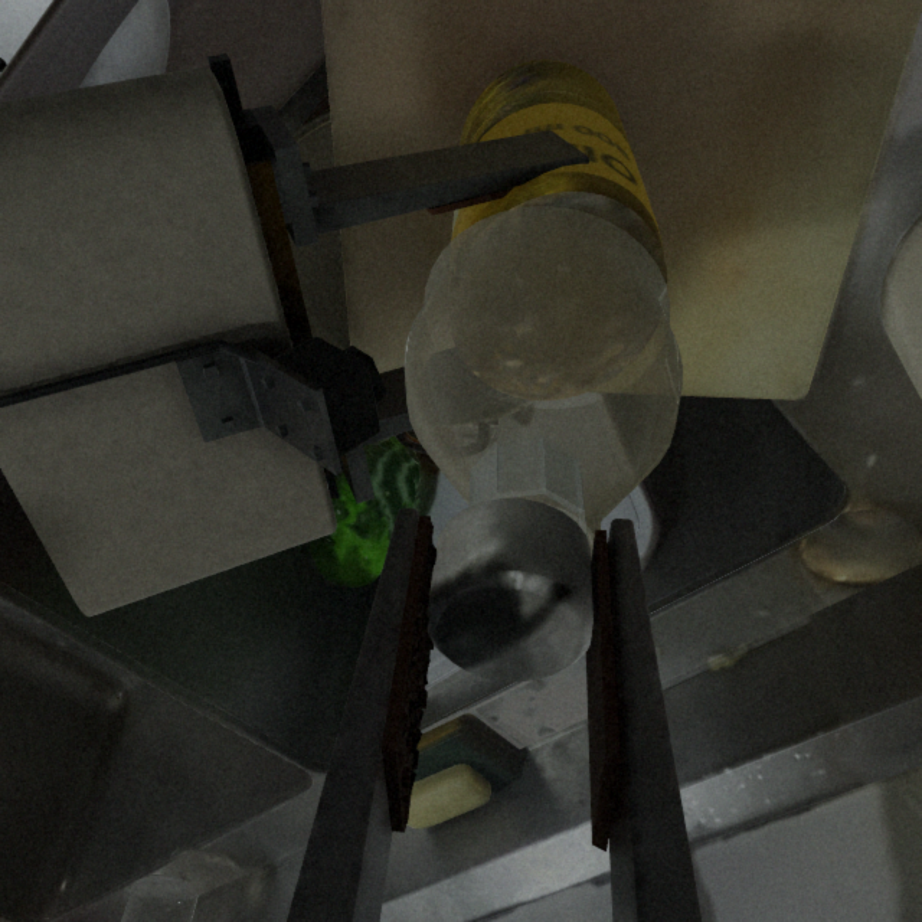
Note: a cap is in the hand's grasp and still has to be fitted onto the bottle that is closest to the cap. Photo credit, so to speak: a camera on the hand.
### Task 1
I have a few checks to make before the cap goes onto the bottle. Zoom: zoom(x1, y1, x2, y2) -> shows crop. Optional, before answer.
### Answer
zoom(400, 450, 630, 680)
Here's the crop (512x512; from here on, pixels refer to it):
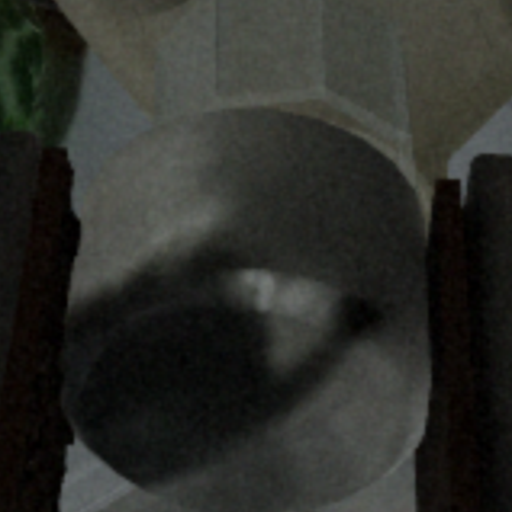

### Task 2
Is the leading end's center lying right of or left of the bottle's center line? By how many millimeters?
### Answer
Left, 3.0 mm

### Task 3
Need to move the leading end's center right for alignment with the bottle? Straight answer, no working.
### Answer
Yes

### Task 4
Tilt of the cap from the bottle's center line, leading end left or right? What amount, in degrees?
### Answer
Right, 1 degree

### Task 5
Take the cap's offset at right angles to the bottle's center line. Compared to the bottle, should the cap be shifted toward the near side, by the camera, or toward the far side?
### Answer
Toward the far side, 0.6 mm.

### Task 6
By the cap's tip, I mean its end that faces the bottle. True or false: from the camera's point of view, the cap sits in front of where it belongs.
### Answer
True
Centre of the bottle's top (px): [285, 187]
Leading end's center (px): [251, 235]
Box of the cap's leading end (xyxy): [79, 108, 425, 349]
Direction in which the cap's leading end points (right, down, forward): [0.07, -0.64, 0.76]
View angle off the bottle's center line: 44 degrees
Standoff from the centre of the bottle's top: 6.6 mm
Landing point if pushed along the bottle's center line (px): [251, 182]
